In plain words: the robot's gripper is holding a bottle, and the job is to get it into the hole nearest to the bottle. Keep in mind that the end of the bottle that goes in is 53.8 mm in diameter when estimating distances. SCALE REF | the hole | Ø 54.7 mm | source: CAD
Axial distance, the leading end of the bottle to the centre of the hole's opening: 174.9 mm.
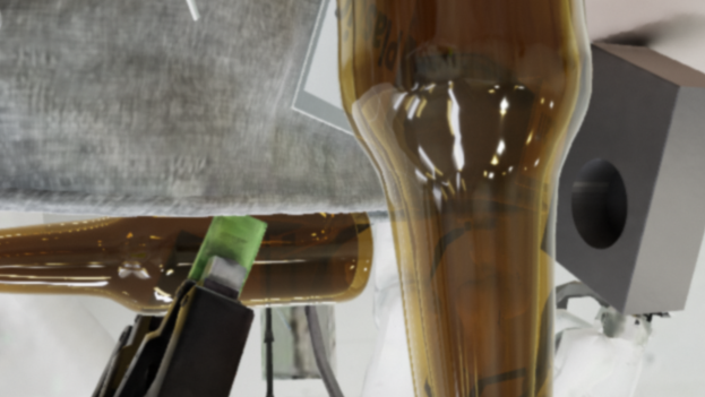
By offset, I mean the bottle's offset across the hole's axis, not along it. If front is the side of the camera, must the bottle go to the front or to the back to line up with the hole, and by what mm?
To the back, 22.0 mm.
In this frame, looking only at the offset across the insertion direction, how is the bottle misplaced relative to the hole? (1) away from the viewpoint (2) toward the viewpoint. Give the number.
2
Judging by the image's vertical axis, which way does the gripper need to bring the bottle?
Up
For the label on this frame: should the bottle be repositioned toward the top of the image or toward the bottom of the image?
Top
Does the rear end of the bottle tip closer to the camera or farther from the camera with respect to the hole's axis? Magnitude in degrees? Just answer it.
Farther, 1°
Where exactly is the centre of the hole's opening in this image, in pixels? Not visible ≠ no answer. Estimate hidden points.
[598, 203]
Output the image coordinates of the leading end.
[355, 248]
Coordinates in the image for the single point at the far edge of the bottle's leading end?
[335, 248]
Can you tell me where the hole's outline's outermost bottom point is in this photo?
[600, 249]
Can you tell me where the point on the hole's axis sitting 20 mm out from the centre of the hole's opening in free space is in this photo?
[572, 203]
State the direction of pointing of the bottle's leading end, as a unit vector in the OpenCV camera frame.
[0.86, 0.08, 0.51]
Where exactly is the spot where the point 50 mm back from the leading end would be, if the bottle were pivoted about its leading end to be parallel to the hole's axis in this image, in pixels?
[260, 252]
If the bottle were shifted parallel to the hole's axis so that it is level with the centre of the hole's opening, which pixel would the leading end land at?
[623, 237]
